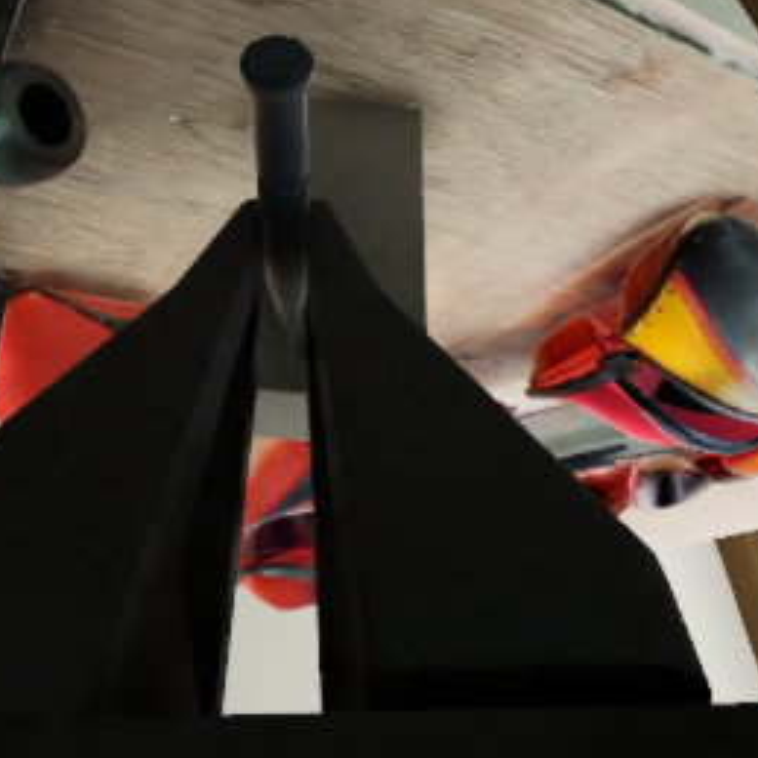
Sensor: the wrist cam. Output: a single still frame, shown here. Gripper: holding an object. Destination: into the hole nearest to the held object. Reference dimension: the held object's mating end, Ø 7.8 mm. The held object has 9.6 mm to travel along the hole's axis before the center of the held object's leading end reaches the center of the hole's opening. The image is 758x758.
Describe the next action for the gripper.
Shift the object 4 mm right. Then slide it straight in.
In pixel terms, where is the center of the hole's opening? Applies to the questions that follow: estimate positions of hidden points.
(310, 339)
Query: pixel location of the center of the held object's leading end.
(290, 321)
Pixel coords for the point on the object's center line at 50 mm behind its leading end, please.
(283, 185)
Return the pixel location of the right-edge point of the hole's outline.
(331, 340)
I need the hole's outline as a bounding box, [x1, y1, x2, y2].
[289, 318, 331, 361]
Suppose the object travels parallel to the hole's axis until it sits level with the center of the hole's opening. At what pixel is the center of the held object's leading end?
(290, 340)
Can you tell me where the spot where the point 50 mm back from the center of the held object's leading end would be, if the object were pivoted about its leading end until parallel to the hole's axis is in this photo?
(293, 182)
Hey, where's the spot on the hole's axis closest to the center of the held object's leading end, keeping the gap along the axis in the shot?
(311, 320)
